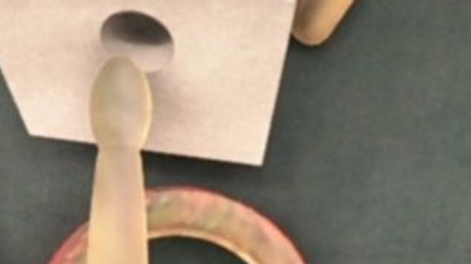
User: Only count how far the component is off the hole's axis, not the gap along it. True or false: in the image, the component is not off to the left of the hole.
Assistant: False
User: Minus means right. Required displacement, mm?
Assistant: -3.0 mm
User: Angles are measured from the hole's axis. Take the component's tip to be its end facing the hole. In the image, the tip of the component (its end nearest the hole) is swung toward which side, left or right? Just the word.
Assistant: left
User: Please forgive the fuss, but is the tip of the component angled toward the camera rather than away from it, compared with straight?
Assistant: Yes
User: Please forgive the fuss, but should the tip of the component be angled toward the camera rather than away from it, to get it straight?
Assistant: No
